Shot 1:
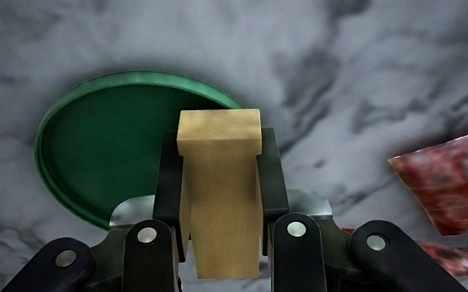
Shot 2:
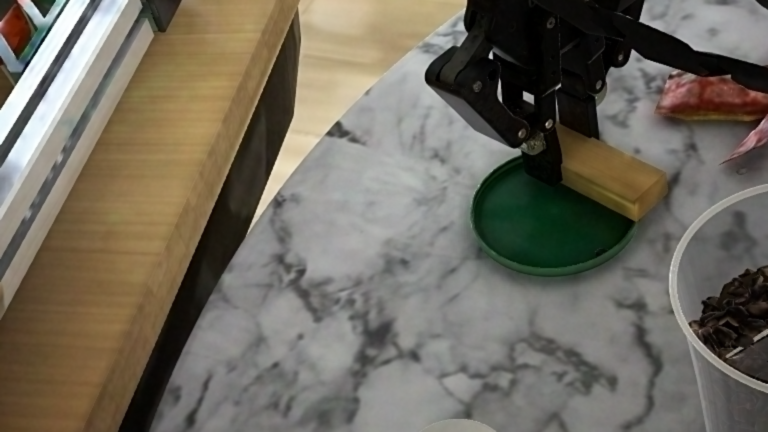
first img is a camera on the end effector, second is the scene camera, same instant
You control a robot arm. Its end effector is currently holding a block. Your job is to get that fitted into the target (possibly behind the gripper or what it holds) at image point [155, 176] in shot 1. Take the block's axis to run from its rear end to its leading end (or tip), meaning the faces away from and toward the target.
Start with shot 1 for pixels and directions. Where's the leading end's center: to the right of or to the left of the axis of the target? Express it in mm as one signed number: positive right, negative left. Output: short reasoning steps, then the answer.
Leading end at (224, 189), target at (155, 176)
Gap along the axis ≈ 2.8 mm
Pushed straight in, it lands at (224, 183)
Its miss has a component of 69.8 px right
Scale that way ≈ 2.68 px/mm
Offset = 69.8 / 2.68 = 26.0 mm
Final answer: 26.0
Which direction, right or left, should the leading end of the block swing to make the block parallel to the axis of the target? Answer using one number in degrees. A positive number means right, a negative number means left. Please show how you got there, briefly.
Leading end at (224, 189)
10 mm back along its center line: (224, 210)
If it were straight, that would be at (224, 211)
The difference has a component of 0.4 px left
At about 2.79 px/mm, that's 0.4 / 2.79 = 0.1 mm
Its rear end leans asin(0.1 / 10) = 1° that way, so its leading end points right
Final answer: -1
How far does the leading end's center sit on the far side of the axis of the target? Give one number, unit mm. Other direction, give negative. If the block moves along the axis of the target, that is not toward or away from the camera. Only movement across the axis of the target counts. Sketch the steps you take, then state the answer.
Shot 1: leading end at (224, 189), target at (155, 176)
Shot 2: leading end at (593, 178), target at (553, 206)
Let g be the gap along the axis, d the offset away from shot 1's camera, and s the offset to the right in shot 1
s ≈ 26.0 mm
In shot 1 it looks 1.4 mm out along the axis: 0.75 g + 0.65 d - 0.07 s = 1.4
In shot 2 it looks 11.8 mm out along the axis: 0.69 g - 0.59 d + 0.42 s = 11.8
Solving: g = 2.8 mm, d = 1.8 mm
Final answer: 1.8
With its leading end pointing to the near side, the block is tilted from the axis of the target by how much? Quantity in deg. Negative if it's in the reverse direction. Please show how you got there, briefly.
Leading end at (224, 189)
10 mm back along its center line: (224, 210)
If it were straight, that would be at (224, 211)
The difference has a component of 0.7 px to the near side
At about 1.72 px/mm, that's 0.7 / 1.72 = 0.4 mm
Its rear end leans asin(0.4 / 10) = 2° that way, so its leading end points to the far side
Final answer: -2
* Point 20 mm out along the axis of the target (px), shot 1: (148, 220)
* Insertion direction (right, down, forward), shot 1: [-0.01, -0.70, 0.71]
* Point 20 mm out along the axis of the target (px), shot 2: (550, 178)
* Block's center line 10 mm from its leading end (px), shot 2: (591, 164)
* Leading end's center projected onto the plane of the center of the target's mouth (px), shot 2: (593, 181)
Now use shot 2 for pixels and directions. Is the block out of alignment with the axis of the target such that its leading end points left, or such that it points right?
Right
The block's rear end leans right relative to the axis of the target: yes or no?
No
